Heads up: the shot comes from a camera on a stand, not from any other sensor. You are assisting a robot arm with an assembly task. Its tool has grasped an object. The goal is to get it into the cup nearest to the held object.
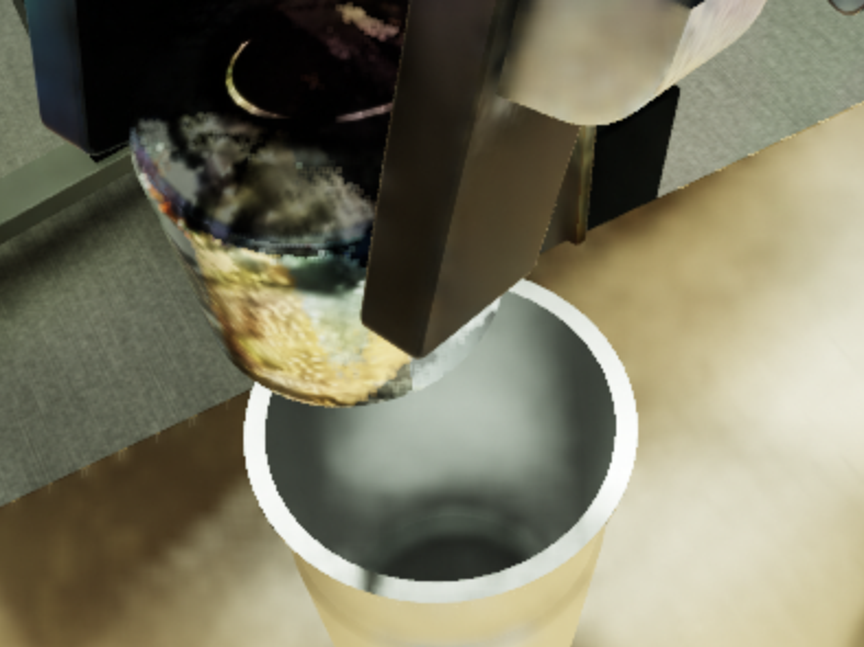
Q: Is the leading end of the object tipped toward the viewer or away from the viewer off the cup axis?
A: away
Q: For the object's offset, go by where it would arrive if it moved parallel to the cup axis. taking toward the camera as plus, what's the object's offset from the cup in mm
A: -5.5 mm
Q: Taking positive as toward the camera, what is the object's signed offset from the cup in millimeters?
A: -5.5 mm
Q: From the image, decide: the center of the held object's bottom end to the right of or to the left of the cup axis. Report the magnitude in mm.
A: 8.9 mm left
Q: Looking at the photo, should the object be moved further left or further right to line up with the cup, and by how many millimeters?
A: Further right, 8.9 mm
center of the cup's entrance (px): (438, 421)
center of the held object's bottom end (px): (352, 275)
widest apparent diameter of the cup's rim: 351 px
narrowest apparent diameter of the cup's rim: 299 px
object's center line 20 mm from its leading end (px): (327, 160)
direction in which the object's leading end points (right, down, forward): [0.06, 0.38, 0.92]
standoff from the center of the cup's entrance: 27.7 mm
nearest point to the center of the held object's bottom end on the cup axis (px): (428, 301)
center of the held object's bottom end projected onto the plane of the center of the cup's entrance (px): (375, 398)
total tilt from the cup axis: 4°
